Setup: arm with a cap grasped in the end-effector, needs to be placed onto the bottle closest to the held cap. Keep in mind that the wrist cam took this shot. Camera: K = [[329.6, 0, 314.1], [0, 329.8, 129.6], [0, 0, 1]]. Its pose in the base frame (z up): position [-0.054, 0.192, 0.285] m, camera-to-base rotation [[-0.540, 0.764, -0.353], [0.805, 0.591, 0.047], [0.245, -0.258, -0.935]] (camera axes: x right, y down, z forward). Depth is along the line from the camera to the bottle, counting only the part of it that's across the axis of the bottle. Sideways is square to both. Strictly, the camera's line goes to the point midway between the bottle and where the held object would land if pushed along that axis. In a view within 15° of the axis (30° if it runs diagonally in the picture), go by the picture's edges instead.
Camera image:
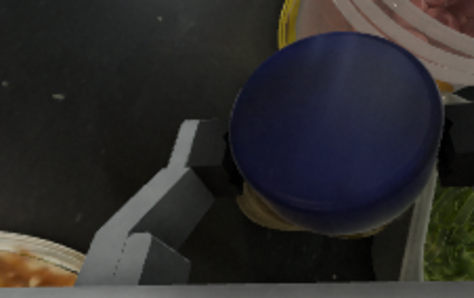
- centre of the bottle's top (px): [365, 162]
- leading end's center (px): [338, 141]
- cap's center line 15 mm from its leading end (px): [332, 116]
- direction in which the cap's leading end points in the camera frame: [0.18, 0.50, 0.85]
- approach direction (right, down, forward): [-0.24, 0.26, 0.93]
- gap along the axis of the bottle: 23.5 mm
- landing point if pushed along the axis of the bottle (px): [319, 155]
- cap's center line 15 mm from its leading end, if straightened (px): [356, 129]
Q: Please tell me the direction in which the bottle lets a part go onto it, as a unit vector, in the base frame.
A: [0.00, 0.00, -1.00]
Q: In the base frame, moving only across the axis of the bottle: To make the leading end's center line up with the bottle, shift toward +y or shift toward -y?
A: +y
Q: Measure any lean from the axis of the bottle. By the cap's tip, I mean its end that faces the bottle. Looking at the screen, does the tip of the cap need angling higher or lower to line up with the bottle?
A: Higher
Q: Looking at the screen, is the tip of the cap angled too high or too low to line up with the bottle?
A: Too low
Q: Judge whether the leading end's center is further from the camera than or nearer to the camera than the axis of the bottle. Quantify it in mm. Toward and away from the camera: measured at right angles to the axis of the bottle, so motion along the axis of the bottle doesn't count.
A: 15.5 mm nearer
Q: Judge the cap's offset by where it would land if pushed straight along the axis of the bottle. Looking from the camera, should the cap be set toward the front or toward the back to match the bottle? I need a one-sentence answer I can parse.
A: It should be set toward the back.
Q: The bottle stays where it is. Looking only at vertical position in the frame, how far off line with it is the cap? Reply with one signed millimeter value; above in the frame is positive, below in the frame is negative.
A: +10.5 mm
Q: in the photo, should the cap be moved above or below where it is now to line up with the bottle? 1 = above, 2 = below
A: 2
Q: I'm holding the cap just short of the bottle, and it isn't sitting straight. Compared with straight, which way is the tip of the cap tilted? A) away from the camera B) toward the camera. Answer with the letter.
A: A
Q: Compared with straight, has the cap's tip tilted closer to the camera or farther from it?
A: Farther from the camera.
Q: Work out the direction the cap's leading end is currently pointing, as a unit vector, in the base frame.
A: [-0.02, 0.48, -0.88]
